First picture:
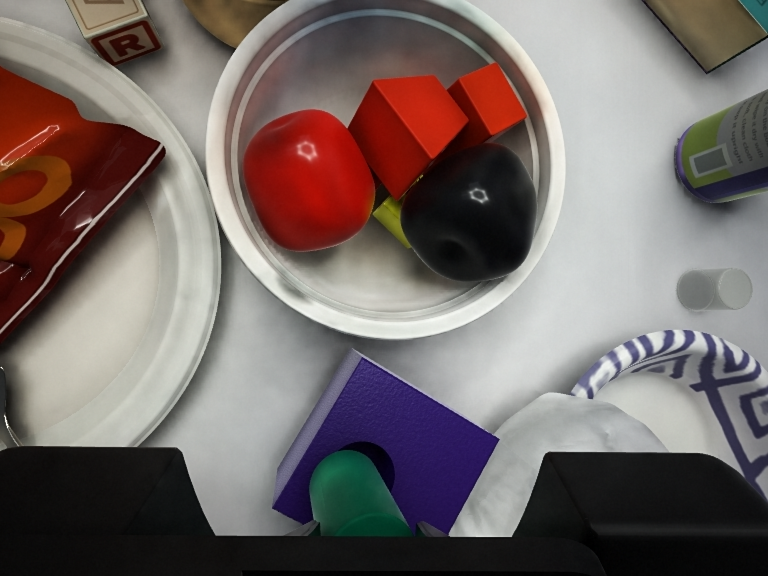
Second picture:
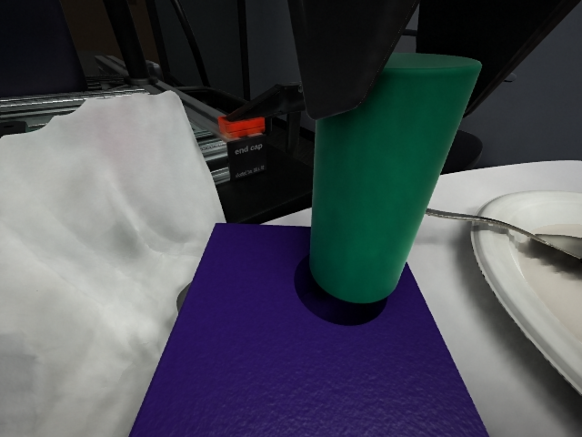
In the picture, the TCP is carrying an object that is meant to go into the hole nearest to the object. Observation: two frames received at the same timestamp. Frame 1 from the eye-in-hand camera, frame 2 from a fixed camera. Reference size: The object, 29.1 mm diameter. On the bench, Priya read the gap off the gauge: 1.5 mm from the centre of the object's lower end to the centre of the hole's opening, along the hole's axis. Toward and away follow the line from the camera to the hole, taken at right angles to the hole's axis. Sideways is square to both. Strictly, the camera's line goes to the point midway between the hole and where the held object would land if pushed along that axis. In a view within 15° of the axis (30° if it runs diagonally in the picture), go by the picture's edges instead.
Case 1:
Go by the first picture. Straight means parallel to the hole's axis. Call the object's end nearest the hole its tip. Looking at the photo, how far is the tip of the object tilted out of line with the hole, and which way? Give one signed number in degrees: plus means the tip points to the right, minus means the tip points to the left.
-2°

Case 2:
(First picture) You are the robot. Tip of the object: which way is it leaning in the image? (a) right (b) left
b

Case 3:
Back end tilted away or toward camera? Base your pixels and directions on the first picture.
away
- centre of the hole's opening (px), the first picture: [360, 477]
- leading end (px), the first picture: [344, 484]
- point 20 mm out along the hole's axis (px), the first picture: [366, 496]
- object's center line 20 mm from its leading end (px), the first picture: [351, 506]
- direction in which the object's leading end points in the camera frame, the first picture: [-0.22, 0.01, 0.98]
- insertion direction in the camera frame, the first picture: [-0.17, 0.04, 0.98]
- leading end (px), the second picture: [352, 266]
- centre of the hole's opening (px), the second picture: [340, 281]
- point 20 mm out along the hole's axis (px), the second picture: [351, 234]
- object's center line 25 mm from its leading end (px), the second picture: [365, 203]
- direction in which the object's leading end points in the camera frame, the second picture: [0.01, 0.79, 0.61]
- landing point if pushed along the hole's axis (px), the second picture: [351, 269]
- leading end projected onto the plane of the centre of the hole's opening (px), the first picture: [344, 483]

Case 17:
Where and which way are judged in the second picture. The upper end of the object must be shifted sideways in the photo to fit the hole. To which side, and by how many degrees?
Right, 3°
